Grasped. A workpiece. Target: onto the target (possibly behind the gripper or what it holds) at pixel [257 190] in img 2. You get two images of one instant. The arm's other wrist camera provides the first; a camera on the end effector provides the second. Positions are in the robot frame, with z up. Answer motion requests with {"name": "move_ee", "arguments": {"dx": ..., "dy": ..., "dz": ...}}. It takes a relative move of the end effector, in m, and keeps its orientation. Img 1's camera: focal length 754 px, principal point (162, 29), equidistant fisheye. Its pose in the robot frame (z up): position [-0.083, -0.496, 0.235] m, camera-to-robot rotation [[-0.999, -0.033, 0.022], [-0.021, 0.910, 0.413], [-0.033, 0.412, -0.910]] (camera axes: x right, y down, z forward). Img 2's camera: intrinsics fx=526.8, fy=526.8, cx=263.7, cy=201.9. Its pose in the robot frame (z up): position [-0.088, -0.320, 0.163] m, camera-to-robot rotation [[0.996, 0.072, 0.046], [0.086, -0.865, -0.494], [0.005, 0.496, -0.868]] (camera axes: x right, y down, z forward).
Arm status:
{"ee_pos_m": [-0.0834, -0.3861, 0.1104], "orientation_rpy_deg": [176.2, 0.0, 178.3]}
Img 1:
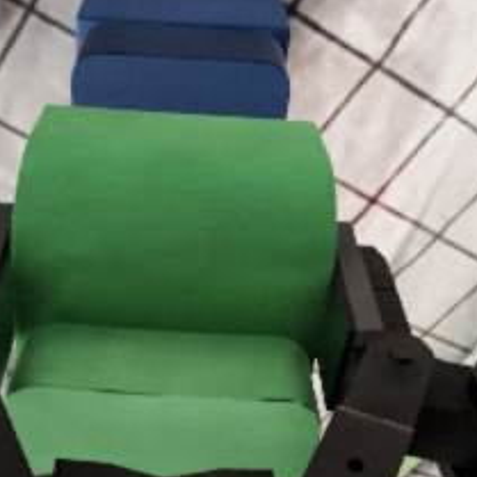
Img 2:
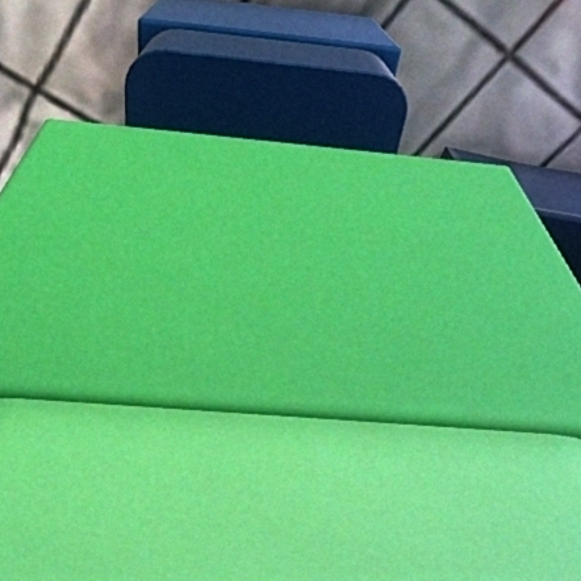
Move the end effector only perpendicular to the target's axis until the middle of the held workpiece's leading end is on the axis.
{"name": "move_ee", "arguments": {"dx": -0.0005, "dy": 0.0004, "dz": 0.0000}}
